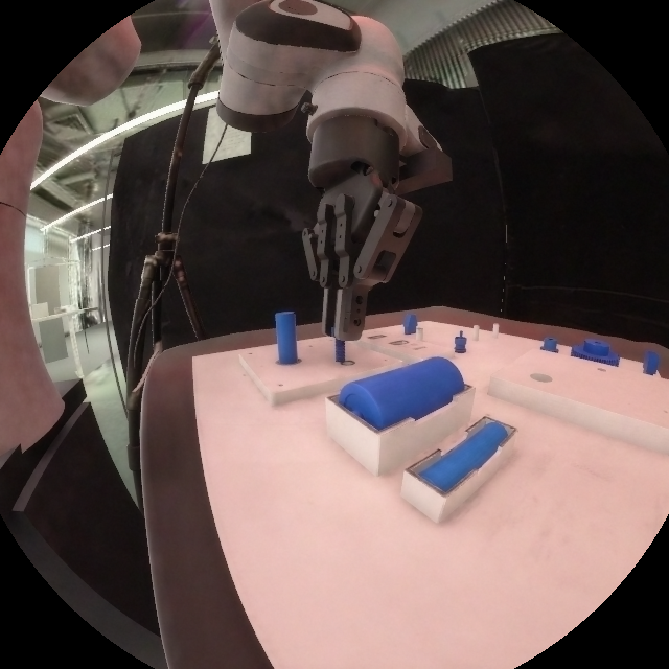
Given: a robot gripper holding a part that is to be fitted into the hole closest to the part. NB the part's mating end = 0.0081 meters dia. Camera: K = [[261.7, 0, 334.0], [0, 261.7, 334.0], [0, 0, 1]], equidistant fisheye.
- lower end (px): (340, 360)
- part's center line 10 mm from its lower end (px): (340, 348)
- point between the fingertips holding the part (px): (341, 328)
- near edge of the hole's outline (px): (347, 364)
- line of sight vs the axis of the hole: 72°
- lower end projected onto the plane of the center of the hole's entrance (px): (340, 362)
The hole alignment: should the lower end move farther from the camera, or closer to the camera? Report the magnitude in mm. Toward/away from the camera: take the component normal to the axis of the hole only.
Can't tell exactly from this view: somewhere between 7 mm closer and 5 mm farther. I'd look again from closer, or from another side.
